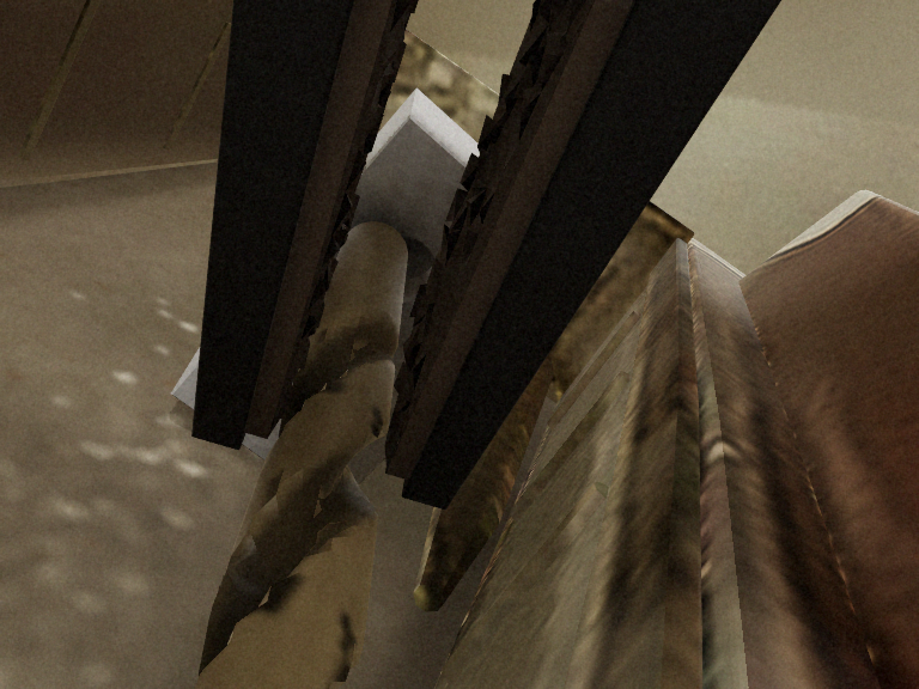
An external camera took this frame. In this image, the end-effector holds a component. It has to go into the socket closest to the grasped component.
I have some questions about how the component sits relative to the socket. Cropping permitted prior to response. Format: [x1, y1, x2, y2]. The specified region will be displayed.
[240, 130, 470, 360]
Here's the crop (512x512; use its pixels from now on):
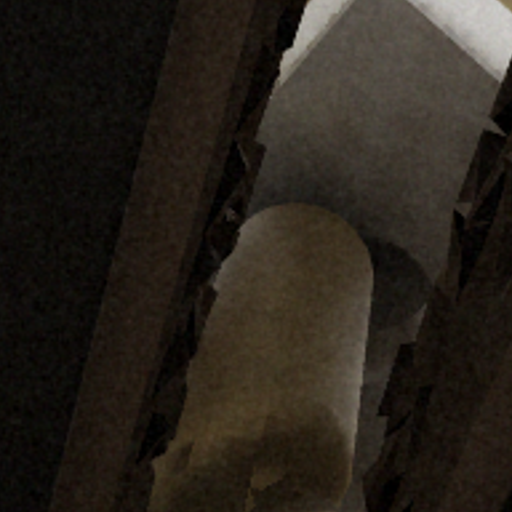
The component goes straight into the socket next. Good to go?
No. Shift the component 4.6 mm to the right and 2.7 mm away from the viewer. Then slide it straight in.
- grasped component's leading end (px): [298, 273]
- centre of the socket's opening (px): [359, 310]
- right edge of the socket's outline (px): [436, 326]
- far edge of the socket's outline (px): [344, 382]
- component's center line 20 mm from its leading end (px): [275, 372]
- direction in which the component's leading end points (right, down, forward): [-0.02, -0.39, 0.92]
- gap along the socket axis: 2.5 mm
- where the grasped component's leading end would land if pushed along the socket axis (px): [301, 262]
